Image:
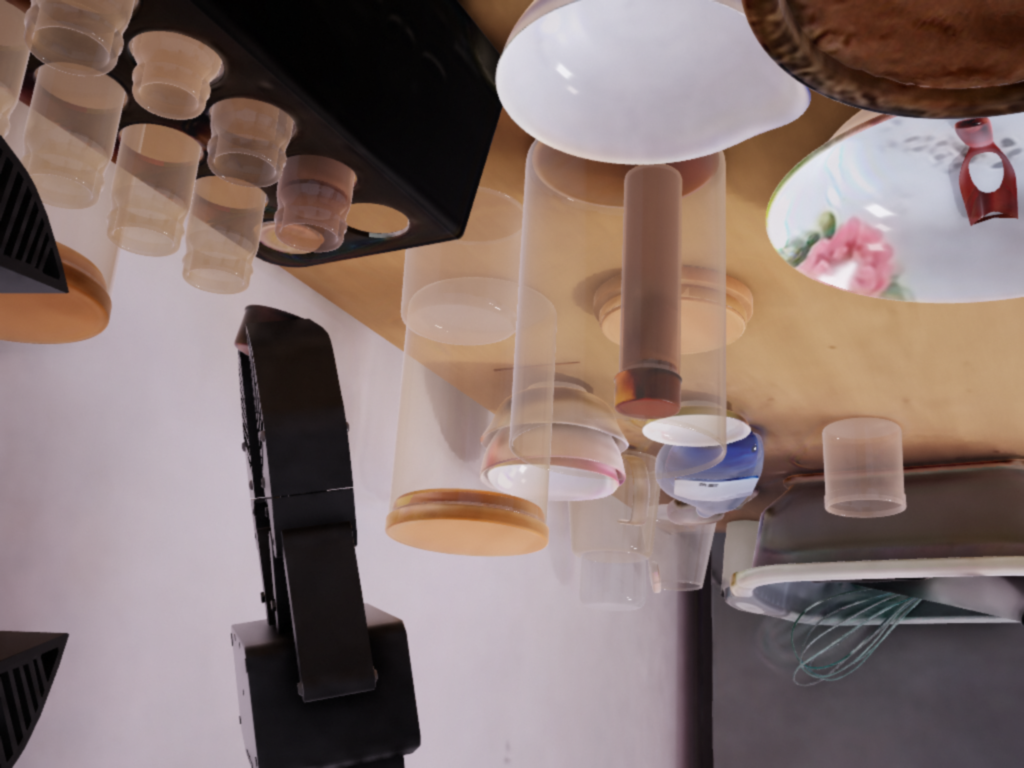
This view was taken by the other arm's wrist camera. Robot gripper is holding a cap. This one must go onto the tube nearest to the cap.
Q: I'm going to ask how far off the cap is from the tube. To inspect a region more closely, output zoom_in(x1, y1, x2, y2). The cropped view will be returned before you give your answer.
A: zoom_in(170, 170, 400, 400)
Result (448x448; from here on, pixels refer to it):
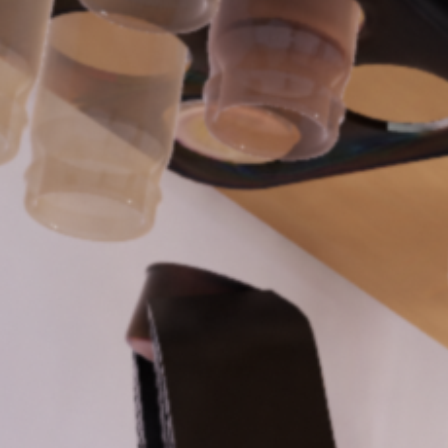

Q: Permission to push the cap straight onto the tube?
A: No. Tilt the cap's rear end 11° right and 10° to the near side, pivoting on its leading end. Move the cap 0.41 cm right and 0.18 cm to the far side. Then push it straight on.

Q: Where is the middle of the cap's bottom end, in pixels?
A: (226, 293)

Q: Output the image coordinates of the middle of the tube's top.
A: (270, 132)

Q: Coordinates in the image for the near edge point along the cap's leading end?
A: (225, 275)

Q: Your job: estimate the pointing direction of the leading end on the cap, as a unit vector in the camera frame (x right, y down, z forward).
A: [0.28, -0.94, 0.21]

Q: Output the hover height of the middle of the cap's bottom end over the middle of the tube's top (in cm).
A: 3.57 cm

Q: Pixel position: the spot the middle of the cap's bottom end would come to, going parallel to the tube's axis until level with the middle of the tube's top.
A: (249, 125)
